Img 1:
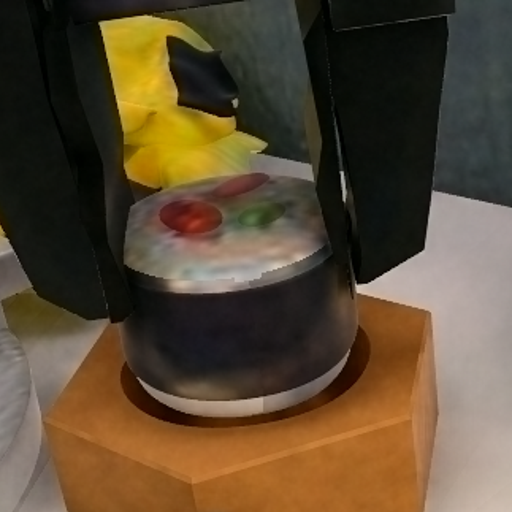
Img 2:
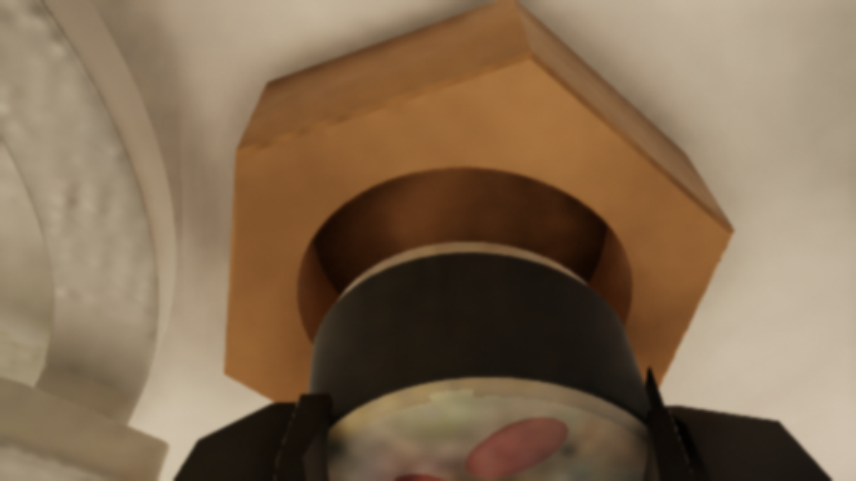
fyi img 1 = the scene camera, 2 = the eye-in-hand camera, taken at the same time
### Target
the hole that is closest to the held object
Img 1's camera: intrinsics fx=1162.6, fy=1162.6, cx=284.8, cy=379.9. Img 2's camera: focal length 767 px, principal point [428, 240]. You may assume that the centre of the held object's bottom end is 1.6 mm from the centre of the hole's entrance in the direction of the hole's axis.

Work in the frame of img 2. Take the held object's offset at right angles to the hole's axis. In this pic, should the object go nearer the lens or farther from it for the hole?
Nearer
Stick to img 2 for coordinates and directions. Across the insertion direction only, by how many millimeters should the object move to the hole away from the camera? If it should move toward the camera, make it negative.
-3.3 mm
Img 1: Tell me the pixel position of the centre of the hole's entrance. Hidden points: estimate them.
[243, 361]
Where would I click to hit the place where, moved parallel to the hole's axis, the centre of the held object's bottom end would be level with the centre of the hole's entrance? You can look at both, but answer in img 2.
[465, 332]
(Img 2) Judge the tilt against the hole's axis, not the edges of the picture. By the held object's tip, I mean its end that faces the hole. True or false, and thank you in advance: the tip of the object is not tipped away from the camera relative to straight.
True
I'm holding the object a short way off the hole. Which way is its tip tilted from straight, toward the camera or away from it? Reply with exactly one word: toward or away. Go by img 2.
toward
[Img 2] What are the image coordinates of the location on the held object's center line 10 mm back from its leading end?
[471, 408]
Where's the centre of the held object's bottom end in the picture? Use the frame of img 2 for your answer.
[465, 341]
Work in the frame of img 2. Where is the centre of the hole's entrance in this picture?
[463, 309]
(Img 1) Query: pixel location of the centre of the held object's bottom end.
[243, 362]
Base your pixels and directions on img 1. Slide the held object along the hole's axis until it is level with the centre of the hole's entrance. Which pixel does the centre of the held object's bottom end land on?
[244, 371]
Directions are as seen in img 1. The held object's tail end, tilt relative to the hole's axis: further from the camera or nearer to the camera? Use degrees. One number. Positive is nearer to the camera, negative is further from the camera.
+4
